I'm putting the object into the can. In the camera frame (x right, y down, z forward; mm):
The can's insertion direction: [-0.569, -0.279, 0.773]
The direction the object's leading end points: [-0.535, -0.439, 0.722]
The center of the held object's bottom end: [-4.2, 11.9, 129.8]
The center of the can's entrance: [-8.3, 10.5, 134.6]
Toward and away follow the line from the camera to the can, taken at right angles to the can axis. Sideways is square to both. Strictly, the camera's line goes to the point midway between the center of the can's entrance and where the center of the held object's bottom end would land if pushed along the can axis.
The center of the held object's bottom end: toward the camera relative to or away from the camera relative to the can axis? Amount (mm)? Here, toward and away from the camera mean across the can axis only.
Away, 0.2 mm

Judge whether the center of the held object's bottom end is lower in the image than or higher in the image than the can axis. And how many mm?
Higher, 0.5 mm

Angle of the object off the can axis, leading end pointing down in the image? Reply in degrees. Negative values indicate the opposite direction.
-9

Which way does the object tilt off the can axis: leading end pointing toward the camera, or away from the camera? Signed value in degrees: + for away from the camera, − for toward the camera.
-5
